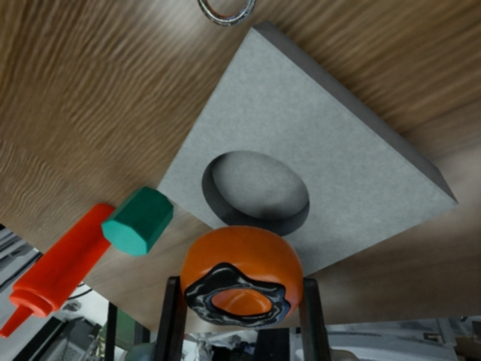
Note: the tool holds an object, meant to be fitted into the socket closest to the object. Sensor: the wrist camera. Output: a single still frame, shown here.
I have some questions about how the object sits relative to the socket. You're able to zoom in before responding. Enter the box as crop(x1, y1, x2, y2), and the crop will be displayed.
crop(80, 91, 350, 361)
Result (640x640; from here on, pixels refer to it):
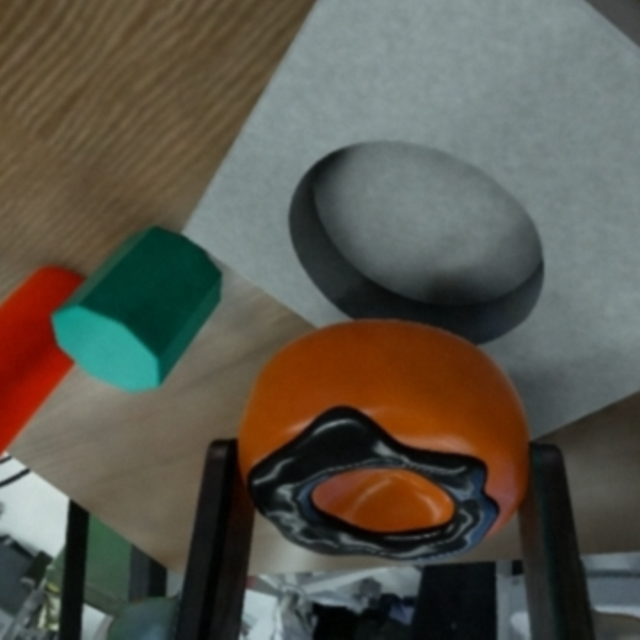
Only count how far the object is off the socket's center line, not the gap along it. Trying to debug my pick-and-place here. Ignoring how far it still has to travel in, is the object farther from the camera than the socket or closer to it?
Farther
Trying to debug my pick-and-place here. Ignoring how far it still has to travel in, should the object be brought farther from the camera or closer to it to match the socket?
Closer
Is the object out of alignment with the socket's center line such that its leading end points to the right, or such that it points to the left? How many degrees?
14.8° left
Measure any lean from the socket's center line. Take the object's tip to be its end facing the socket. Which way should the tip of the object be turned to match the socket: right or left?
Right
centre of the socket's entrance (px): (409, 256)
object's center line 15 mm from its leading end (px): (385, 457)
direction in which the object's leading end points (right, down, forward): [0.03, -0.61, 0.79]
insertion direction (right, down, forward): [0.29, -0.58, 0.76]
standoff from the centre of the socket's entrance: 23.7 mm
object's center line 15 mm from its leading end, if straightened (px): (366, 454)
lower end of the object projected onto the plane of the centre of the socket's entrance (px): (412, 320)
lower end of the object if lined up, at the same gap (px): (381, 330)
